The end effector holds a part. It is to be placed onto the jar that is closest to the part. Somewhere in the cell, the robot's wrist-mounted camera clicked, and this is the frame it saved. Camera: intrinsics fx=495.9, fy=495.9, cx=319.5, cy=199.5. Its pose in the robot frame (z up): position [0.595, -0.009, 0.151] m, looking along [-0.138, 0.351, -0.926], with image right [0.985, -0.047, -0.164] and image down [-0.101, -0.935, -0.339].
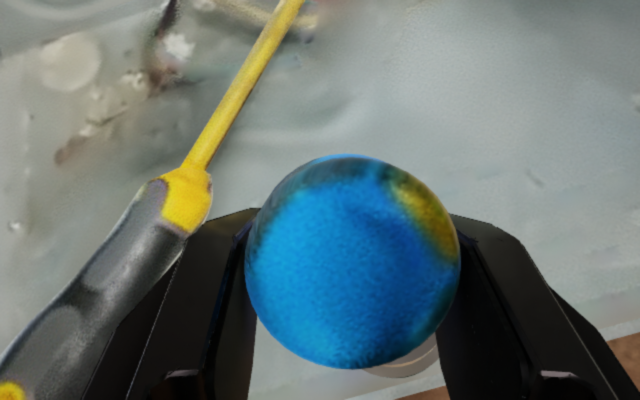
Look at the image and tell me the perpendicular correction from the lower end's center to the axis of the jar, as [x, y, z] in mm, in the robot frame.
[6.3, -7.9, 0.0]

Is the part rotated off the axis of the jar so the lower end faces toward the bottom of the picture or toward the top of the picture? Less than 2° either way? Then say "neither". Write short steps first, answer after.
Lower end at (345, 242)
10 mm back along its center line: (349, 256)
If it were straight, that would be at (338, 227)
The difference has a component of 27.1 px toward the bottom of the picture
At about 5.8 px/mm, that's 27.1 / 5.8 = 4.7 mm
Its upper end leans asin(4.7 / 10) = 28° that way, so its lower end points toward the top of the picture
So: Up

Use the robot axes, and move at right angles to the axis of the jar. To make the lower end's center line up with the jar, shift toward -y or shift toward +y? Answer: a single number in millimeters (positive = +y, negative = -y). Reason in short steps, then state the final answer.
Move to the right ≈ 6.7 mm, along [1.00, -0.05, 0.00]
Move toward the bottom of the picture ≈ 7.5 mm, along [-0.05, -1.00, 0.00]
y: 6.7 × -0.05 + 7.5 × -1.0 = -7.8 mm
So: -7.8

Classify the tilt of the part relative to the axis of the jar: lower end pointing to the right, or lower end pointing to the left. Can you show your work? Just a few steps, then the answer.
Lower end at (345, 242)
10 mm back along its center line: (349, 256)
If it were straight, that would be at (338, 227)
The difference has a component of 9.8 px to the right
At about 5.96 px/mm, that's 9.8 / 5.96 = 1.6 mm
Its upper end leans asin(1.6 / 10) = 9° that way, so its lower end points to the left
So: Left

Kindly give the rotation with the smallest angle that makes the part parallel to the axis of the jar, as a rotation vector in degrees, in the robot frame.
[-28, -9, 0]

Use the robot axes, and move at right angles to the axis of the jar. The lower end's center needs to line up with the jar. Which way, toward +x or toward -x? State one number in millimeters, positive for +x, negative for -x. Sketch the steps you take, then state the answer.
Move to the right ≈ 6.7 mm, along [1.00, -0.05, 0.00]
Move toward the bottom of the picture ≈ 7.5 mm, along [-0.05, -1.00, 0.00]
x: 6.7 × 1.0 + 7.5 × -0.05 = 6.3 mm
So: 6.3

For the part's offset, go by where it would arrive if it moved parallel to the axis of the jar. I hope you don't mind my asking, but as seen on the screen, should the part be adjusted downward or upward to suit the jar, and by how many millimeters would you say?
Downward, 7.5 mm

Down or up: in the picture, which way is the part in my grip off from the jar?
up

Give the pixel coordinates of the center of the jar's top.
(387, 299)

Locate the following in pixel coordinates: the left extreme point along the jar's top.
(325, 300)

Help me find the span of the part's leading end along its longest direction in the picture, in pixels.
179 px

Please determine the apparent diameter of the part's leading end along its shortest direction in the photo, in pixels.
173 px

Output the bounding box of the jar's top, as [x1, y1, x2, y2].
[326, 239, 451, 364]

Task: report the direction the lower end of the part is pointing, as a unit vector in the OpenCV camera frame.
[-0.02, -0.13, 0.99]

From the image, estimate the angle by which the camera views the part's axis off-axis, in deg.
13°

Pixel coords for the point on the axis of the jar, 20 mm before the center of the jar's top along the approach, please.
(383, 282)

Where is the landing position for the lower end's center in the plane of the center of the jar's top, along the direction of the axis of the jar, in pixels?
(355, 265)
